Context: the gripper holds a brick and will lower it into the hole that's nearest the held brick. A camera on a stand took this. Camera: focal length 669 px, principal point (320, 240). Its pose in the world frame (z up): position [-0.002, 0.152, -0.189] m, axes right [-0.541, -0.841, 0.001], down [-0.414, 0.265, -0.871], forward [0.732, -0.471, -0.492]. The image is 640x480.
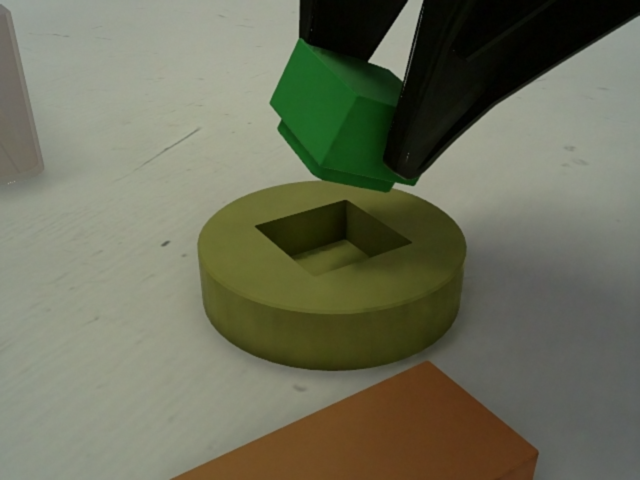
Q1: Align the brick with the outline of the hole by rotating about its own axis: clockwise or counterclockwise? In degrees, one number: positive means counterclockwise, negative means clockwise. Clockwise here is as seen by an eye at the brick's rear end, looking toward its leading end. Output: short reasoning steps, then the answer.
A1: Across its leading end, its midline runs from (292, 151) to (369, 168)
Matched to the hole, that would run from (294, 153) to (368, 166)
So it's rolled about 4° clockwise
Answer: +4
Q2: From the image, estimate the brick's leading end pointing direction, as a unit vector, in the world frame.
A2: [0.23, 0.37, -0.90]
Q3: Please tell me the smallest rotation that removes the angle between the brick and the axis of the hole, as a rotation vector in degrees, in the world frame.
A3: [-22, 14, 0]
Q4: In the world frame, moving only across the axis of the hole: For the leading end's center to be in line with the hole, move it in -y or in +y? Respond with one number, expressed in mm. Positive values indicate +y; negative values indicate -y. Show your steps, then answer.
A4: Move right ≈ -0.1 mm, along [-0.56, -0.83, 0.00]
Move away from the camera ≈ 0.1 mm, along [0.83, -0.56, 0.00]
y: -0.1 × -0.83 + 0.1 × -0.56 = 0.0 mm
Answer: 0.0
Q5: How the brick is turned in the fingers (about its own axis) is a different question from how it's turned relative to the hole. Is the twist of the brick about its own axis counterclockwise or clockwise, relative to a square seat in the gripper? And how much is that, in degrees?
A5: 13° clockwise
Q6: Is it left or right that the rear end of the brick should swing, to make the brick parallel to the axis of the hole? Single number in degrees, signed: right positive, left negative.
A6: -26
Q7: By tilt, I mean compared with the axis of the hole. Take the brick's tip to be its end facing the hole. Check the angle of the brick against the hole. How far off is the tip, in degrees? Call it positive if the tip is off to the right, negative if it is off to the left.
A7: -26°
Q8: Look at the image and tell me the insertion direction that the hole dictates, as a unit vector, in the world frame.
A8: [0.00, 0.00, -1.00]
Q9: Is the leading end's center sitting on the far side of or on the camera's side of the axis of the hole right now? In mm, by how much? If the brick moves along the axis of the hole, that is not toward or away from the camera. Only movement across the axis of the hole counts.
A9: 0.1 mm to the camera's side
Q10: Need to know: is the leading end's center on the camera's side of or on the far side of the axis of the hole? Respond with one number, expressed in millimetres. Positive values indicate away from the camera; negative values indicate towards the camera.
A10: -0.1
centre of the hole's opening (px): (331, 234)
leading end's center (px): (333, 160)
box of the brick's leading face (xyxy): [272, 125, 393, 195]
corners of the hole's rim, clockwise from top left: (253, 225), (346, 199), (413, 242), (313, 277)
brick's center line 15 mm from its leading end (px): (358, 111)
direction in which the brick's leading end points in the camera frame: [-0.44, 0.79, 0.43]
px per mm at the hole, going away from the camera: 1.7
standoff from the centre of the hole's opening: 22.7 mm
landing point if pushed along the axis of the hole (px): (332, 234)
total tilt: 26°
